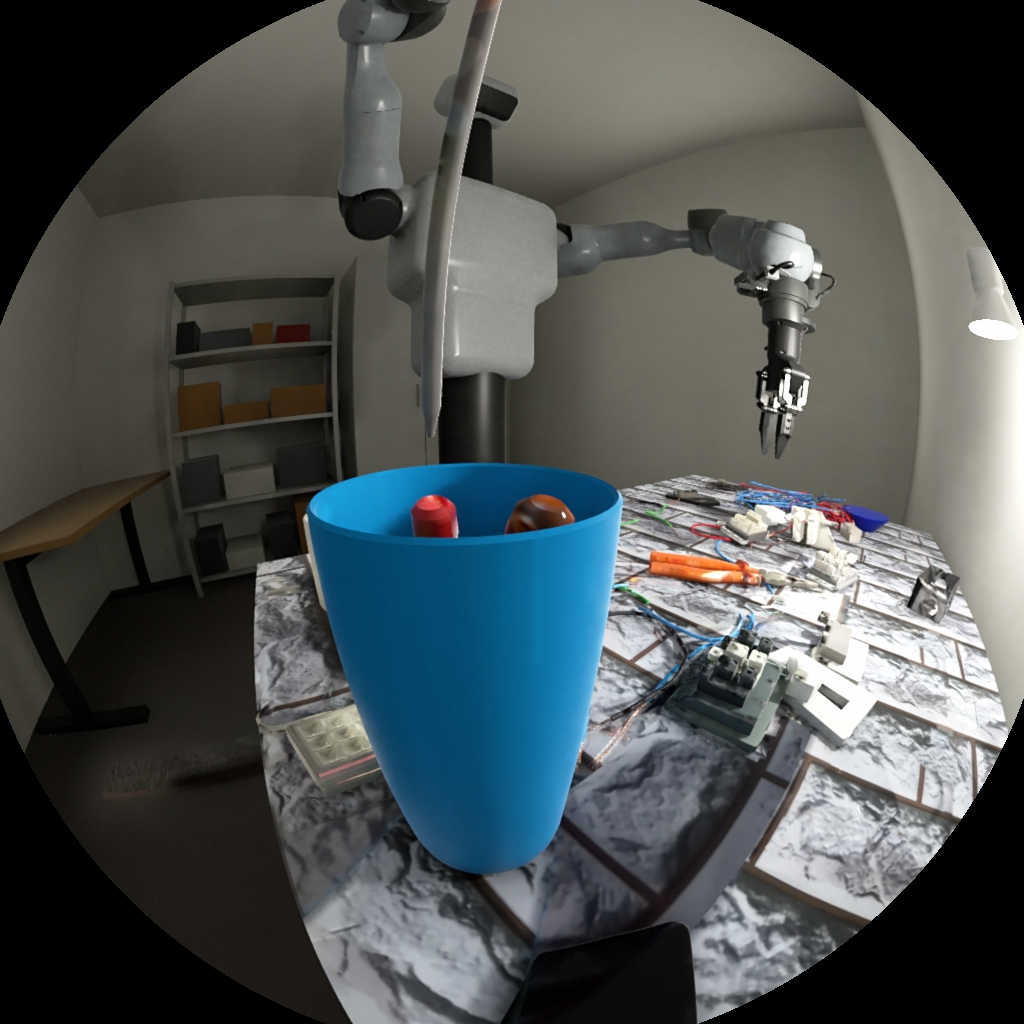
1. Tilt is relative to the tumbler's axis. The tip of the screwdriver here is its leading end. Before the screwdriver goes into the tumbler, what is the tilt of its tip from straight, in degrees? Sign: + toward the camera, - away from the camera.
-25°
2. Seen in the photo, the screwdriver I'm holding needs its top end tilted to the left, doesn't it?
Yes
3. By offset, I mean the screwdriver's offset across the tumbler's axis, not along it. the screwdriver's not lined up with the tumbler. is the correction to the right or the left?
to the right
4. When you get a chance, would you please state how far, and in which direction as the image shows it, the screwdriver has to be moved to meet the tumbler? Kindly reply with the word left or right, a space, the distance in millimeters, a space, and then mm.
right 8.6 mm
